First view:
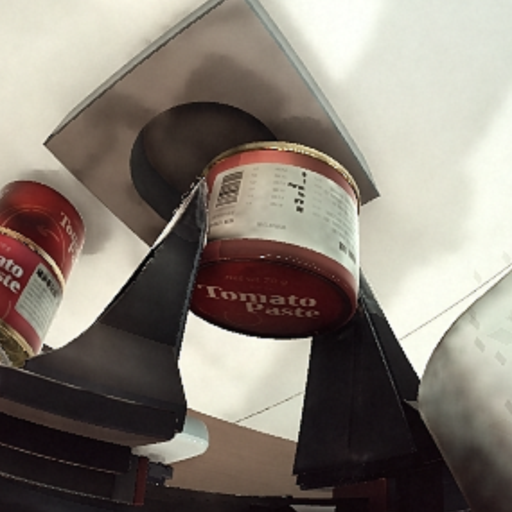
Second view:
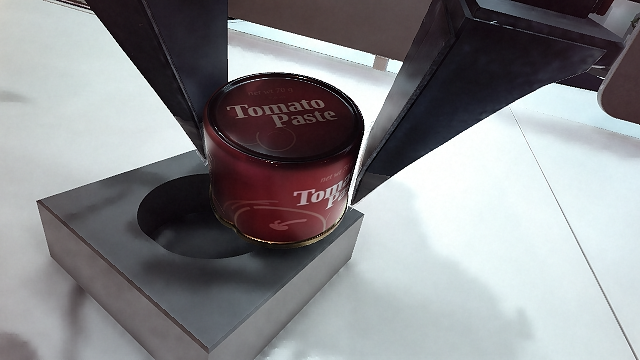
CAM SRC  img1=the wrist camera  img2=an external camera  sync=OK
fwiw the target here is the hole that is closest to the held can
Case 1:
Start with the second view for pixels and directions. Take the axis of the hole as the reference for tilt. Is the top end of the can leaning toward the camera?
Yes
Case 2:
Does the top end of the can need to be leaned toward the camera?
No
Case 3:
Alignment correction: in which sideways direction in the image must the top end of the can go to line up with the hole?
Right
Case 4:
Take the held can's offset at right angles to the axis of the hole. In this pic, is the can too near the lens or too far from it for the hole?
Too far
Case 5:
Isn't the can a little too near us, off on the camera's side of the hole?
No
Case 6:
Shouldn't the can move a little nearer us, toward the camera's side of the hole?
Yes
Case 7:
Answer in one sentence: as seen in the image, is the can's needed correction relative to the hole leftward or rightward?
Its needed correction is leftward.
